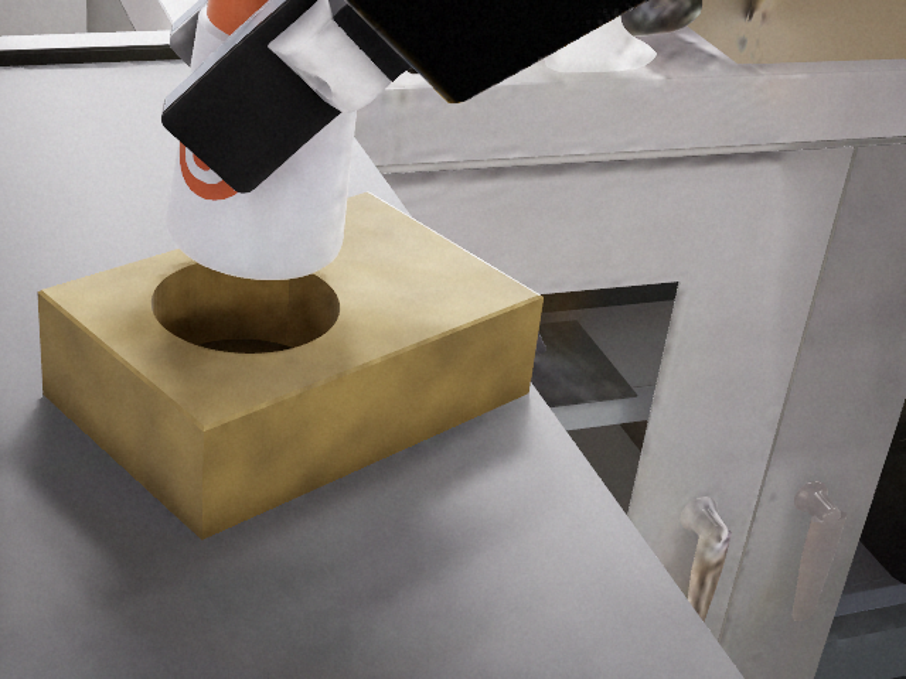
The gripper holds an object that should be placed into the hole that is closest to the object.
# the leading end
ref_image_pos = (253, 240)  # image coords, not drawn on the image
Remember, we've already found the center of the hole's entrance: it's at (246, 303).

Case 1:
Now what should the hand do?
Tilt the object's tail end 5° to the left, pivoting on its leading end. Move the object 1.0 mm to the left and 12.4 mm nearer to the camera. Then push it straight in.
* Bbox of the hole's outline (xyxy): [151, 257, 339, 353]
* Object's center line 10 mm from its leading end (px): (259, 195)
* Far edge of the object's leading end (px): (254, 200)
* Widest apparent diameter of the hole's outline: 189 px
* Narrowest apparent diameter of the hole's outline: 95 px
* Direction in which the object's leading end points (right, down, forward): [-0.19, 0.83, 0.52]
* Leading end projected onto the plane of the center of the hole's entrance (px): (252, 271)
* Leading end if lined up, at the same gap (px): (247, 270)
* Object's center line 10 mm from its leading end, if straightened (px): (255, 195)
